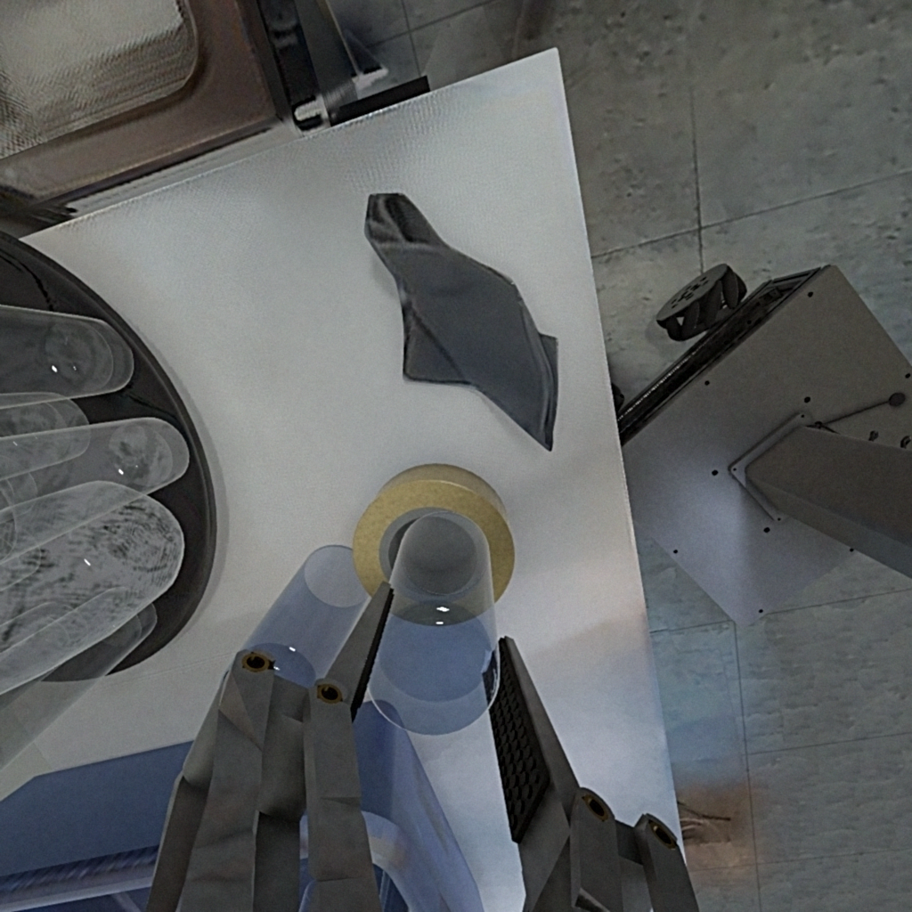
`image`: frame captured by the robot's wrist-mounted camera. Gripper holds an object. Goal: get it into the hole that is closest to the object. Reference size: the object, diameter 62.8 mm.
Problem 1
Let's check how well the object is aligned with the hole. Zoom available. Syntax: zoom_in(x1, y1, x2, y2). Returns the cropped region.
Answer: zoom_in(180, 440, 600, 860)
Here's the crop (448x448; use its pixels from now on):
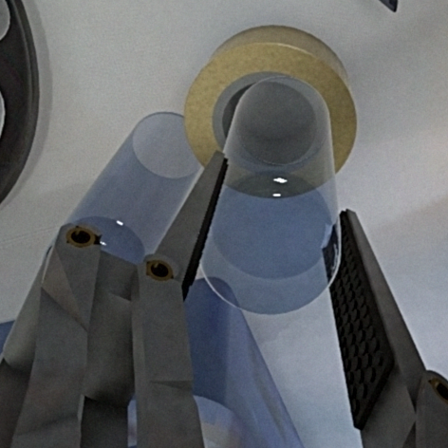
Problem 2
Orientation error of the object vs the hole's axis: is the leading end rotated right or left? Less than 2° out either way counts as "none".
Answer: none
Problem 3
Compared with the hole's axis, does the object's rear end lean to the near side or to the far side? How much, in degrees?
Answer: near side, 7.0°
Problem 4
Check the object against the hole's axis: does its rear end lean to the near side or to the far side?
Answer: near side
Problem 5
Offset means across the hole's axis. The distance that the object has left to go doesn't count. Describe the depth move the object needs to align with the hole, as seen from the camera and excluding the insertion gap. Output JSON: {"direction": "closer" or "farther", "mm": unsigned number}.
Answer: {"direction": "farther", "mm": 7}
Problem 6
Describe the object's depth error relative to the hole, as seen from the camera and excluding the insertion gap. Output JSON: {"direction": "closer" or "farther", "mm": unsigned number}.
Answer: {"direction": "closer", "mm": 7}
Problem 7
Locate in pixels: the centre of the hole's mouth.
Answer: (269, 125)
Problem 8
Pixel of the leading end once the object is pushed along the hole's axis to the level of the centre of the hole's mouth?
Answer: (282, 118)
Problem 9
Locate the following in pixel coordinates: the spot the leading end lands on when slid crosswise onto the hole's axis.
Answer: (268, 128)
